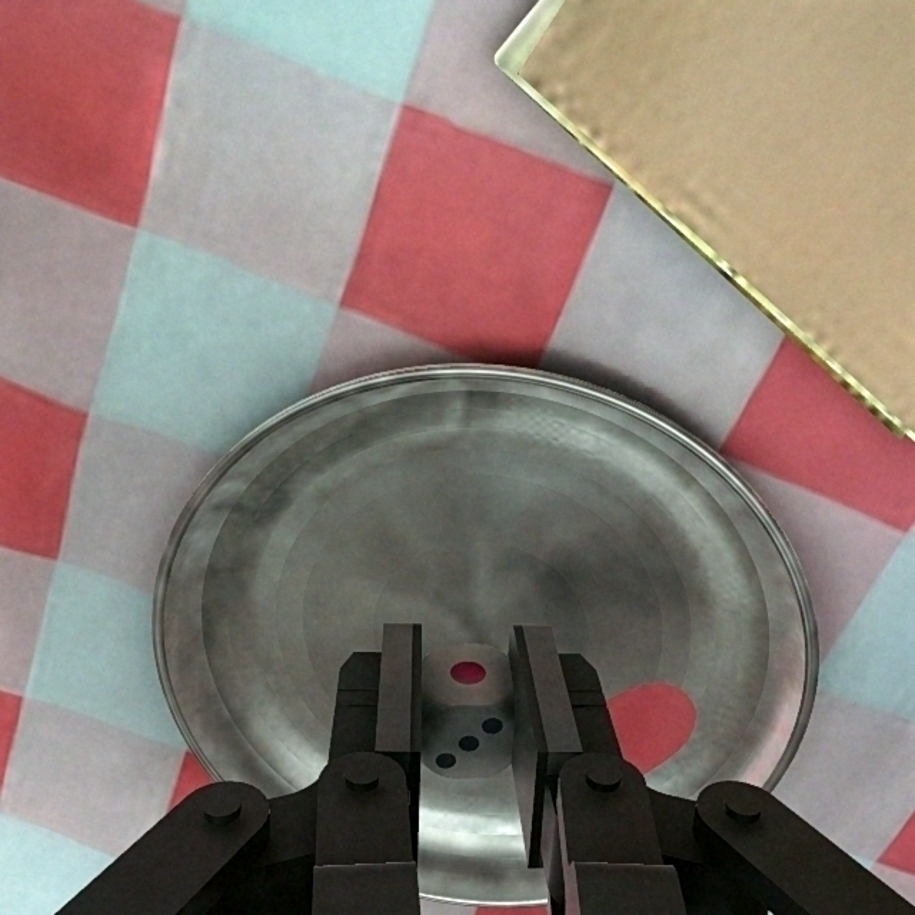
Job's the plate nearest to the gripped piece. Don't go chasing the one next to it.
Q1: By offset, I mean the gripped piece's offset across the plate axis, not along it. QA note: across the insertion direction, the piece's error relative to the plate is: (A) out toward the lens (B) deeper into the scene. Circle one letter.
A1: A
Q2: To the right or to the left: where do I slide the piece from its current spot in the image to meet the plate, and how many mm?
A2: To the right, 2 mm
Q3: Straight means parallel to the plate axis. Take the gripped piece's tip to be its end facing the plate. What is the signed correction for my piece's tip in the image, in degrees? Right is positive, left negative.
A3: 8.0°
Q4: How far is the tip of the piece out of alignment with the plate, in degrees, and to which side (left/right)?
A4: 8.0 degrees, left
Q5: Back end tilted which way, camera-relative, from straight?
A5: Away from the camera.
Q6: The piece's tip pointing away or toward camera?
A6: toward
